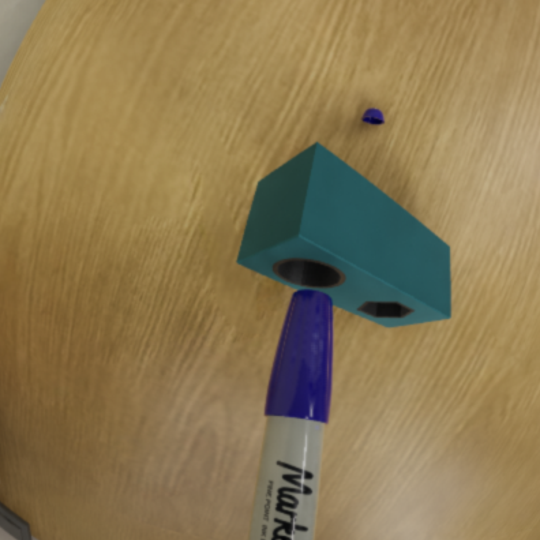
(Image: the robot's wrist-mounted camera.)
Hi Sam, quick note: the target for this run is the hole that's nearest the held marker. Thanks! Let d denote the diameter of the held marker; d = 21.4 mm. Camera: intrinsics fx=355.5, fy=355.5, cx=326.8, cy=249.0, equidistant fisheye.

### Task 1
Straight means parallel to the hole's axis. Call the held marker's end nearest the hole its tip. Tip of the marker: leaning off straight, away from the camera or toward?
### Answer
Away

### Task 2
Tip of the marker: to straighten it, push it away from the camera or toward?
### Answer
Toward

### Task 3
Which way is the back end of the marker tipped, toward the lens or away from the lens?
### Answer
Toward the lens

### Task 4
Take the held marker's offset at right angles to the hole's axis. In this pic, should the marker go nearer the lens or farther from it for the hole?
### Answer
Farther

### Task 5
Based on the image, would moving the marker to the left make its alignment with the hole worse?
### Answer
No

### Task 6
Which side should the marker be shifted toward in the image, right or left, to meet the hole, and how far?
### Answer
Left, 2.6 mm
